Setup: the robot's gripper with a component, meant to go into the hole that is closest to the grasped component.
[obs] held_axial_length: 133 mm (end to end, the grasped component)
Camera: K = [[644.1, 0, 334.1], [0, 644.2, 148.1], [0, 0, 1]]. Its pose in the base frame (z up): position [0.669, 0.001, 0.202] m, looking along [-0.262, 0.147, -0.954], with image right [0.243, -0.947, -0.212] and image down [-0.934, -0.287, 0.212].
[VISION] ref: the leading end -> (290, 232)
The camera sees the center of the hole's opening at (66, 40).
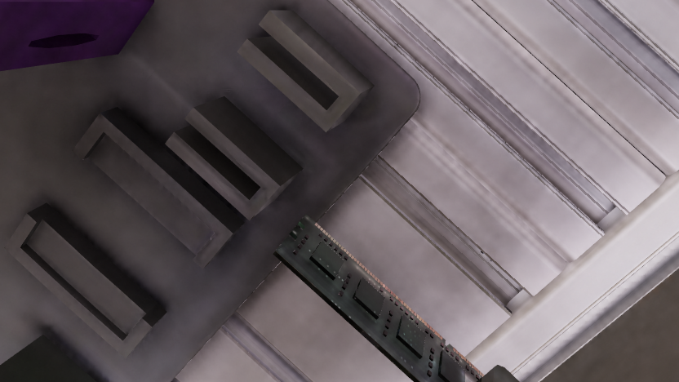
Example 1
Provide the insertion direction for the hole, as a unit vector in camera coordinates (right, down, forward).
[-0.75, -0.66, 0.02]
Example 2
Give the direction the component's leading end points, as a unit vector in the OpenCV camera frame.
[-0.75, -0.66, 0.02]
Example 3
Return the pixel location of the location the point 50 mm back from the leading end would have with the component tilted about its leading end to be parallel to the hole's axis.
(432, 357)
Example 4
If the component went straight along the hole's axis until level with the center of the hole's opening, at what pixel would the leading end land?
(64, 30)
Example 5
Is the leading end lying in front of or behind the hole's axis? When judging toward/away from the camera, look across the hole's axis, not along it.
in front
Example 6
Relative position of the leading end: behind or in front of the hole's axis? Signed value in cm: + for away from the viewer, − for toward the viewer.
-0.55
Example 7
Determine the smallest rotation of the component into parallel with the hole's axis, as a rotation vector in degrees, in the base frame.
[0, 0, 0]
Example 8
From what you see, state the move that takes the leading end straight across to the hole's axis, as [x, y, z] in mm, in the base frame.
[-3.5, 1.7, -4.2]
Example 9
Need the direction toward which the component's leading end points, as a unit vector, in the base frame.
[0.43, 0.90, 0.00]
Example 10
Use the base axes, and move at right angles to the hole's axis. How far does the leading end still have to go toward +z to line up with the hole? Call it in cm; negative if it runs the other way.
-0.42
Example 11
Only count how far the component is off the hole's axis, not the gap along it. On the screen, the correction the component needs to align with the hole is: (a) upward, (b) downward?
(b) downward
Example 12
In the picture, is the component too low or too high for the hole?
It's too high in the picture.
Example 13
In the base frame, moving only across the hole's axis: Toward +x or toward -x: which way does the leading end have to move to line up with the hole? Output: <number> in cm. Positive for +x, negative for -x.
-0.35
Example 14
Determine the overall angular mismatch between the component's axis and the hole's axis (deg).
0 degrees
